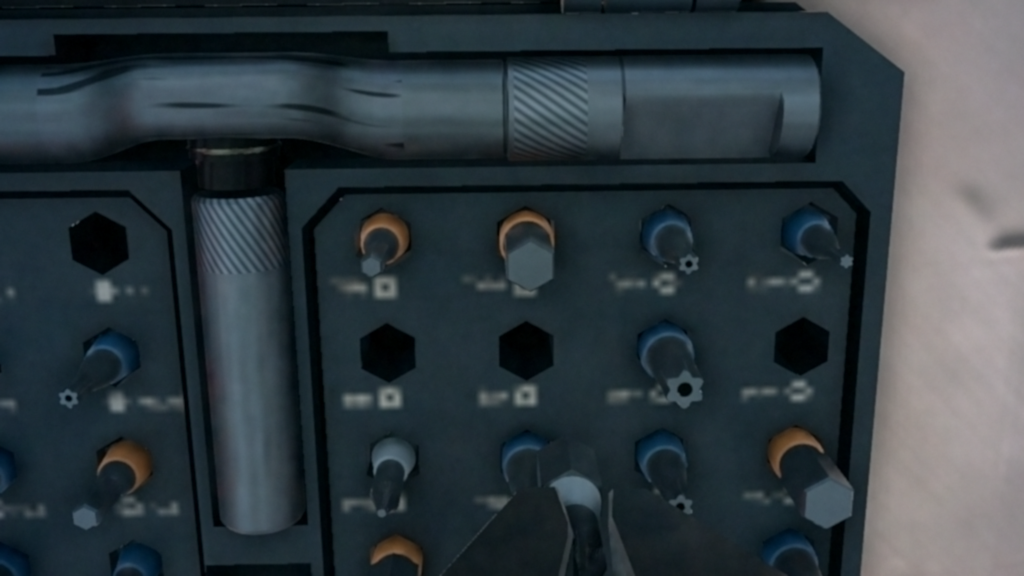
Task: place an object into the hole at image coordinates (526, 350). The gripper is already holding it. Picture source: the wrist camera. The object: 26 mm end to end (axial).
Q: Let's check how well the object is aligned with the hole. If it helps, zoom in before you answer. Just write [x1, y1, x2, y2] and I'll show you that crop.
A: [370, 166, 780, 576]
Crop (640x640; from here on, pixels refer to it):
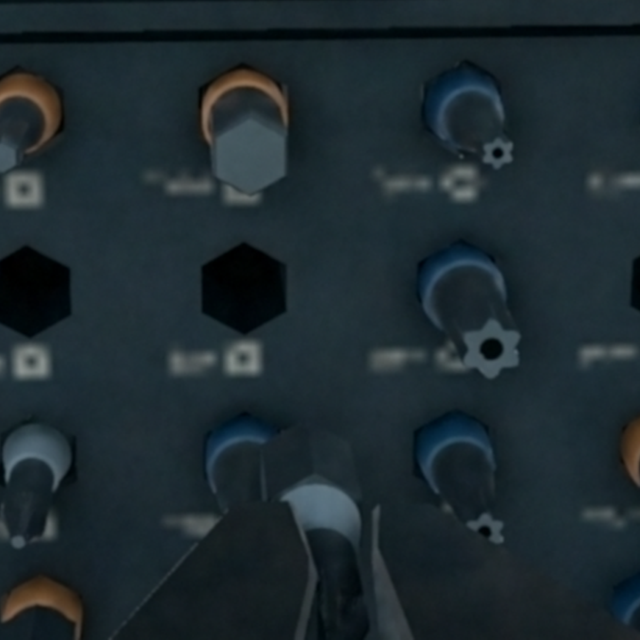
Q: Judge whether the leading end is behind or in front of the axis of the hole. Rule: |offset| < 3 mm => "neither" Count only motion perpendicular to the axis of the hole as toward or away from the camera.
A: Behind
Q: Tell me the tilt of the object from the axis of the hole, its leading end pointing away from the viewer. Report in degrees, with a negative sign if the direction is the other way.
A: -0.6
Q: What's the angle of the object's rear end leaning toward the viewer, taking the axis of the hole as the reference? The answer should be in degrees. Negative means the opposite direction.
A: -0.6
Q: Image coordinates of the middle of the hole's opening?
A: [244, 288]
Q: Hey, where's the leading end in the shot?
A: [304, 462]
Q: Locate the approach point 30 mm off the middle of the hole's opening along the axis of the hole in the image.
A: [260, 436]
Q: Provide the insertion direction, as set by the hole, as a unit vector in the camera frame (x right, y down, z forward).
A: [-0.02, -0.26, 0.96]
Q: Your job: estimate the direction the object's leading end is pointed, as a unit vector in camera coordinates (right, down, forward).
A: [-0.02, -0.27, 0.96]
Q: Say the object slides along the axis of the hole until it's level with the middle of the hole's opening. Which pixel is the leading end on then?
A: [288, 365]
